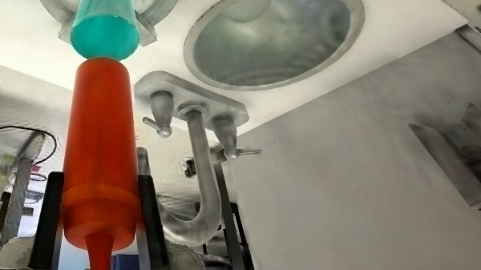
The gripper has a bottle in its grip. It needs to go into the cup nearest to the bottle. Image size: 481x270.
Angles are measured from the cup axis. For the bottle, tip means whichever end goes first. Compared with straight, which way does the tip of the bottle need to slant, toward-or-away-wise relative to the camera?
Toward the camera

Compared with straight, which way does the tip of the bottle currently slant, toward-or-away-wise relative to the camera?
Away from the camera

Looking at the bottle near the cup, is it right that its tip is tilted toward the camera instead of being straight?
No

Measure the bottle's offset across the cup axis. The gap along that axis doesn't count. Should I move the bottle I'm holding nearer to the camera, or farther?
I should move it nearer.

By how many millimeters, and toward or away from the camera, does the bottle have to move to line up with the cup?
6.0 mm toward the camera.

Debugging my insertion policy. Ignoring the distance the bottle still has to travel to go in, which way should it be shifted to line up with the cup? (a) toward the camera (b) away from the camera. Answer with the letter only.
a
